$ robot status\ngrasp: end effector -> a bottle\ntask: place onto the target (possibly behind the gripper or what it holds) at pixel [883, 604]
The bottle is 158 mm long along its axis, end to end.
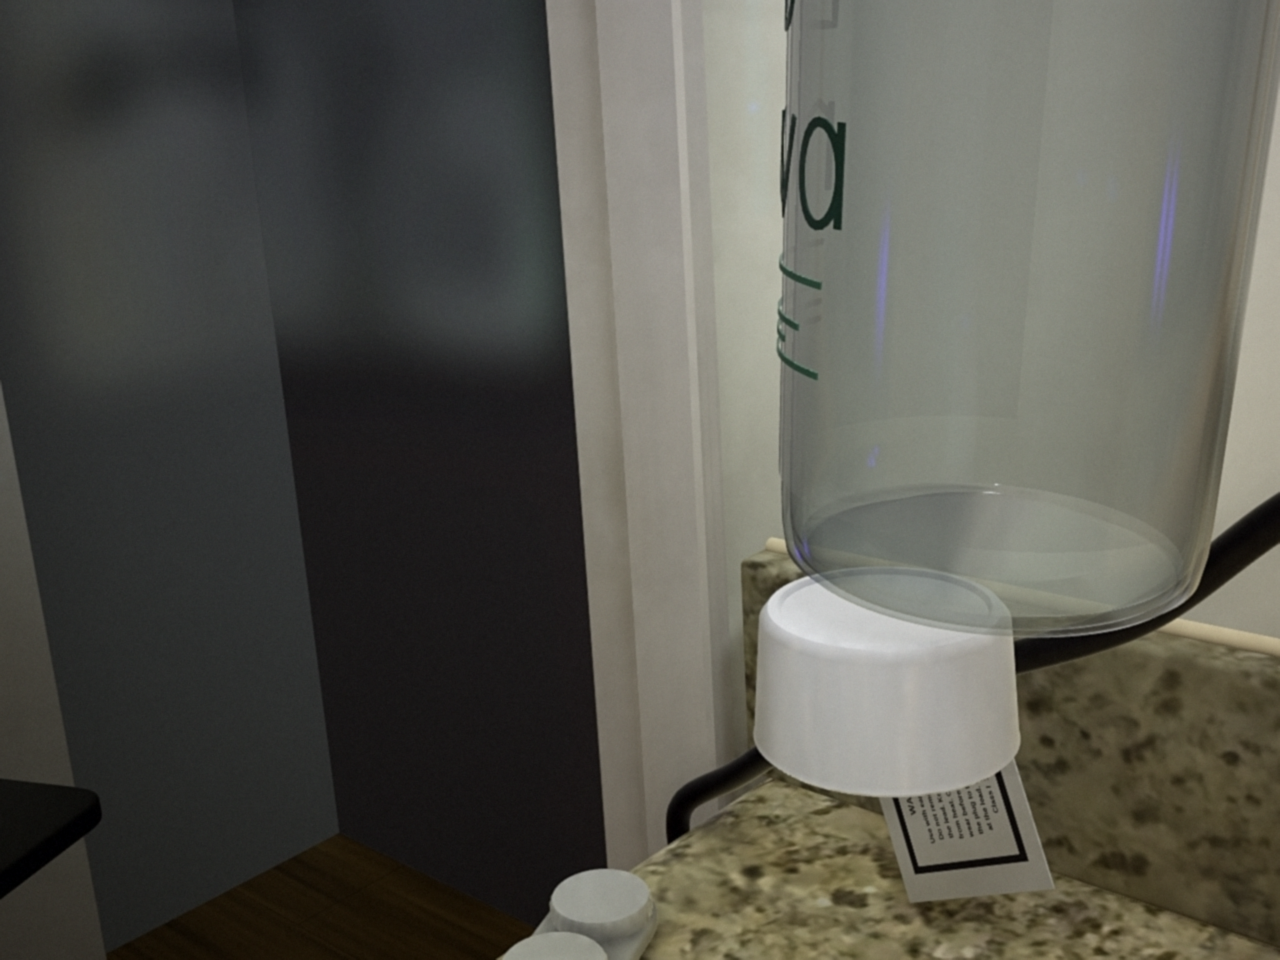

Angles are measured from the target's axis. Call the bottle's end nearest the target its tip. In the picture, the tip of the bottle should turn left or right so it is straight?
right

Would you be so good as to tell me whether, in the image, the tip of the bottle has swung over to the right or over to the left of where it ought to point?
It has swung 4° over to the left.

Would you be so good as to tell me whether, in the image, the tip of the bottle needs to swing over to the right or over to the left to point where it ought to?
It needs to swing 4° over to the right.

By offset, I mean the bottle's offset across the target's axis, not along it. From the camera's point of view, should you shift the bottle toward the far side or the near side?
The near side

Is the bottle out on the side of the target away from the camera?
Yes

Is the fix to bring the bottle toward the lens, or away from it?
Toward the lens, 3.9 mm.

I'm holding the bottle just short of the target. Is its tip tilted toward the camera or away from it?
Away from the camera.

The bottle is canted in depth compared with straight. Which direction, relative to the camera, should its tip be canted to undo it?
Toward the camera

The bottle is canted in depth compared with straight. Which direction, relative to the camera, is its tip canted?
Away from the camera

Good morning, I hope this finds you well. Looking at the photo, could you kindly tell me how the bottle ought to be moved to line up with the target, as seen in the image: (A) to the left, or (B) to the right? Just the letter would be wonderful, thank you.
A

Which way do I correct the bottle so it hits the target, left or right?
left

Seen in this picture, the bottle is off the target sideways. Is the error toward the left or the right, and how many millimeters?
Toward the right, 13.6 mm
